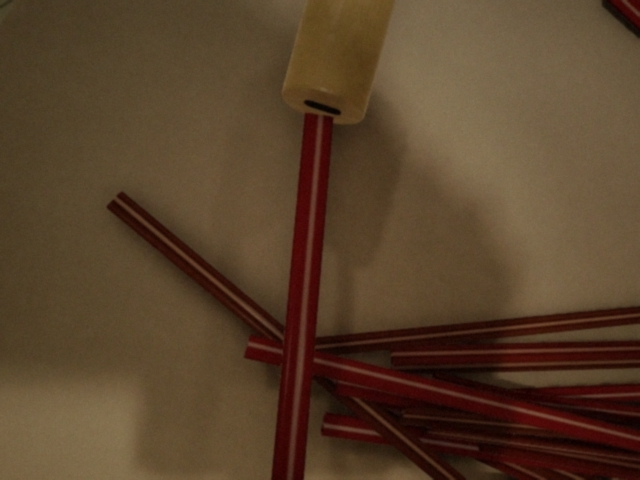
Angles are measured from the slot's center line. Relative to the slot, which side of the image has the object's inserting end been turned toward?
Left

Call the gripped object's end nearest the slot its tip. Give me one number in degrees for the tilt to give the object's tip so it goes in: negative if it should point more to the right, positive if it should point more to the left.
-10°

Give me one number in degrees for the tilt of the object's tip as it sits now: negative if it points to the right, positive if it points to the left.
+10°

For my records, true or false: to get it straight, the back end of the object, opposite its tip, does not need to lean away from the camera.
False

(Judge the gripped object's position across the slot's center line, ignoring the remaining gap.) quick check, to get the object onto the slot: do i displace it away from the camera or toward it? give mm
away from the camera, 3.7 mm

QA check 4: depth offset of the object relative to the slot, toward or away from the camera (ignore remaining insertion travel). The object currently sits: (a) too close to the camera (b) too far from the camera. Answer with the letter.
a

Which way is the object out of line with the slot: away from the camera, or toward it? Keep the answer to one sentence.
It is out of line toward the camera.
